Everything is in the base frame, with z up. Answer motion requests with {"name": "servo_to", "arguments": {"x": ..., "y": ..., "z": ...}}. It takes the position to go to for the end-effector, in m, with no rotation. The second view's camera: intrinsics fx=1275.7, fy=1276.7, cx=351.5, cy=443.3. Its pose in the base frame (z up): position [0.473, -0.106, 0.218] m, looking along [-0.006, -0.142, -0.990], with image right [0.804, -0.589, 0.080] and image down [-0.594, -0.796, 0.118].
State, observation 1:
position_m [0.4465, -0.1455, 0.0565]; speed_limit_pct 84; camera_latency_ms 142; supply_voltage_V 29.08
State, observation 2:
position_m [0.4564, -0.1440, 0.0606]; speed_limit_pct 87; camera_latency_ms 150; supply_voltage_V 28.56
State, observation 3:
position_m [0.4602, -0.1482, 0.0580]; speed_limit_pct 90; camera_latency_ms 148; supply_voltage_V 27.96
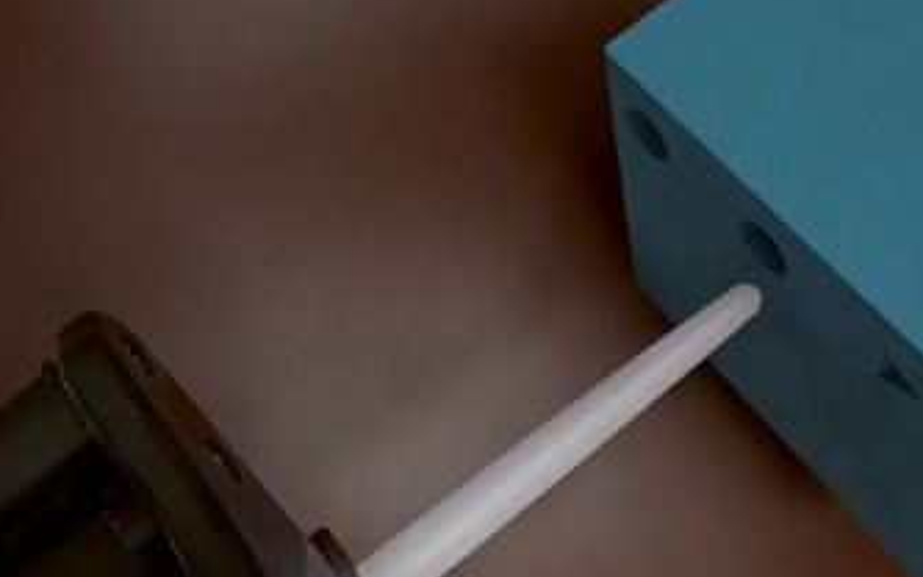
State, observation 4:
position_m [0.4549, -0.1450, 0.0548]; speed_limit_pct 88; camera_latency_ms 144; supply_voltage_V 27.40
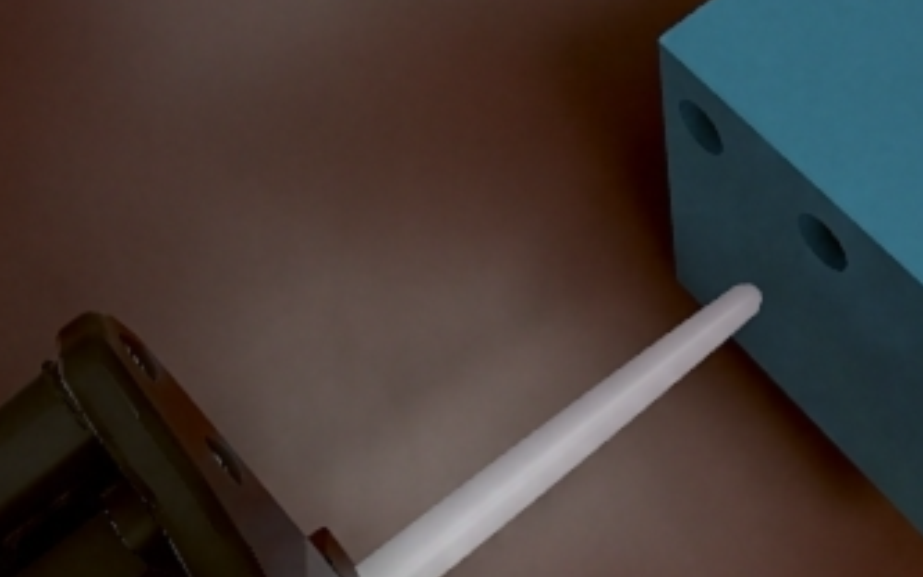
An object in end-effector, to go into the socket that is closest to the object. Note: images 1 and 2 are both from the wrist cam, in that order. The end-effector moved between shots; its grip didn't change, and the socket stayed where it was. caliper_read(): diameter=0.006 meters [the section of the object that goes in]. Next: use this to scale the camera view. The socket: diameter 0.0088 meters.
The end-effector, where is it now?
[0.4549, -0.1450, 0.0548]
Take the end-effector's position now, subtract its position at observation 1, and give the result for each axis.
[0.0084, 0.0005, -0.0017]
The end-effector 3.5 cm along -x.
{"name": "servo_to", "arguments": {"x": 0.4199, "y": -0.1450, "z": 0.0548}}
